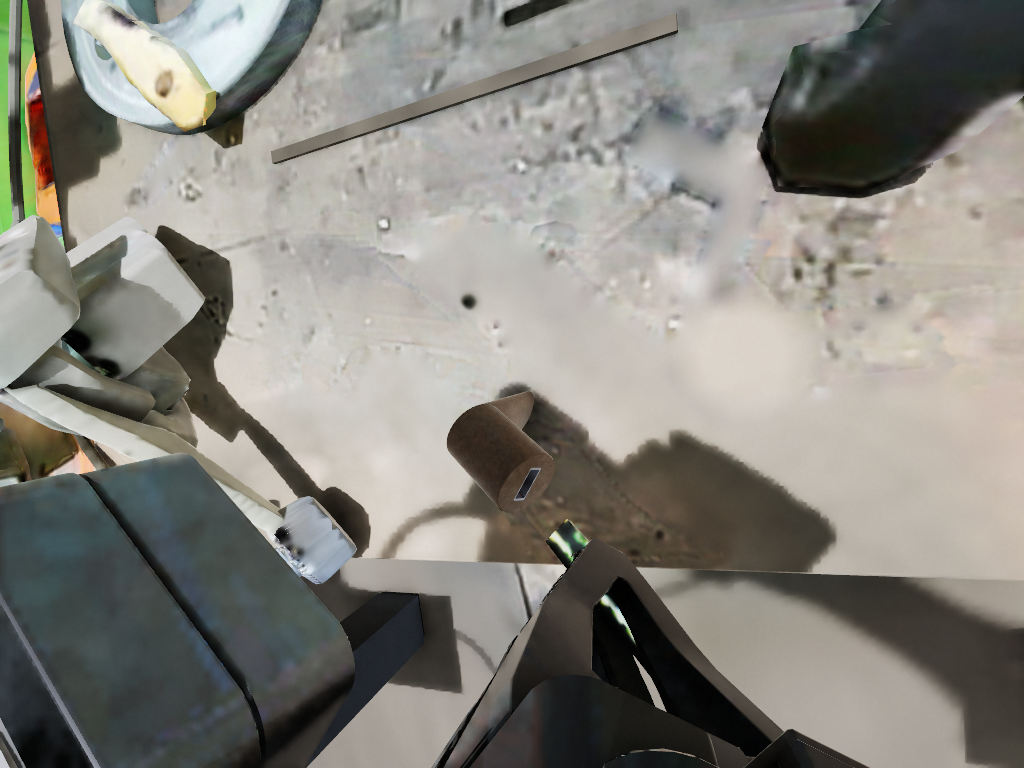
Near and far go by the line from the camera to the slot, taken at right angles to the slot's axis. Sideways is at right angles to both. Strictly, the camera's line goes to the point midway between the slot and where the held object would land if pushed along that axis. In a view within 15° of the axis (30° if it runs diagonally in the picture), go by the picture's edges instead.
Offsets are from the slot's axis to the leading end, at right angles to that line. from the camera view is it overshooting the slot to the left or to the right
to the left
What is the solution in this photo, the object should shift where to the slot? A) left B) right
B
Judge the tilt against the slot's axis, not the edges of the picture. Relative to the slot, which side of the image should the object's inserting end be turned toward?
Left
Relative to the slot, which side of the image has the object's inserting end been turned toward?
Right
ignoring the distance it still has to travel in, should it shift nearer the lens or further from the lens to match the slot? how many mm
nearer the lens, 1.6 mm
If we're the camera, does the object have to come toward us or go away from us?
toward us
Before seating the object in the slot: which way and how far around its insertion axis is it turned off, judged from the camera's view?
clockwise 20.4°
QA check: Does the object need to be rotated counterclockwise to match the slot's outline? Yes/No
Yes
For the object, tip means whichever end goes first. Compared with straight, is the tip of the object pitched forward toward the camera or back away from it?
The tip is pitched forward toward the camera.
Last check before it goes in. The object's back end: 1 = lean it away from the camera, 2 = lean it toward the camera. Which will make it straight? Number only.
2
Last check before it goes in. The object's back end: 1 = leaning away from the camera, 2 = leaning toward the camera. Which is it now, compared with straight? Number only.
1
